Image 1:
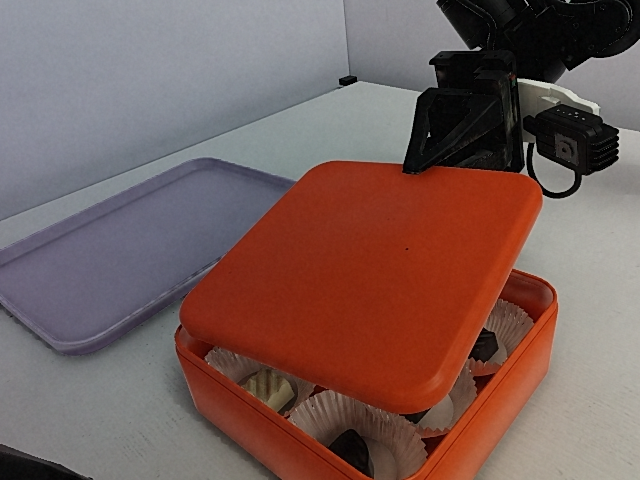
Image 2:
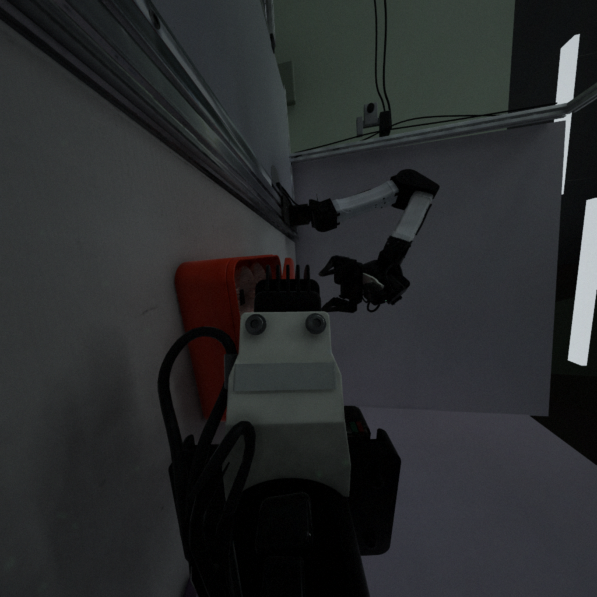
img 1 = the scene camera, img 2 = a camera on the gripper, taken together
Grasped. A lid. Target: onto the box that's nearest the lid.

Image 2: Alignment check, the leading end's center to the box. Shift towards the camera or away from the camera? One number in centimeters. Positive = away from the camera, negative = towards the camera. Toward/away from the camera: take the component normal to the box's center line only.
1.24
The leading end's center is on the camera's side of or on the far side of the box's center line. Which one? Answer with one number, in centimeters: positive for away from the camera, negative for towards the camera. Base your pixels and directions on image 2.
-1.24
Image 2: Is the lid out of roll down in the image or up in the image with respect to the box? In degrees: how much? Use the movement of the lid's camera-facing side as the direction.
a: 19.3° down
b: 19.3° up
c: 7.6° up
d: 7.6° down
d
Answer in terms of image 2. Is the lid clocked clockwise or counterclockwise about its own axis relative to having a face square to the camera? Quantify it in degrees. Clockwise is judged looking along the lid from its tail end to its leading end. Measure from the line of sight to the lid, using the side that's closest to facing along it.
counterclockwise, 31.4°
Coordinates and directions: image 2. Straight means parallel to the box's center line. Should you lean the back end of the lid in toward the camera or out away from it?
toward
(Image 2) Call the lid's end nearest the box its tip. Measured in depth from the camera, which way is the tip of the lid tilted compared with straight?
Toward the camera
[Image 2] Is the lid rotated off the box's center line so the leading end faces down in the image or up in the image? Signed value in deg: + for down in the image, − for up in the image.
0.0
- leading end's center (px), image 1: [360, 257]
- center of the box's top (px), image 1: [362, 310]
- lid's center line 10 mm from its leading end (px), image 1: [356, 245]
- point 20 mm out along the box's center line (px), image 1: [360, 285]
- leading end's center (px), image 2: [285, 338]
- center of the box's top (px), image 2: [270, 322]
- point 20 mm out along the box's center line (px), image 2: [284, 322]
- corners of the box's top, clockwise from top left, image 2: [229, 259], [279, 254], [289, 351], [256, 432]
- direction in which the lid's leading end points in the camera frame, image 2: [-1.00, 0.02, -0.03]
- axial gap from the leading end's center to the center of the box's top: 2.37 cm
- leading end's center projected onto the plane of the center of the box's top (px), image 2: [268, 338]
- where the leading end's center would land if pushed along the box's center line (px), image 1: [363, 286]
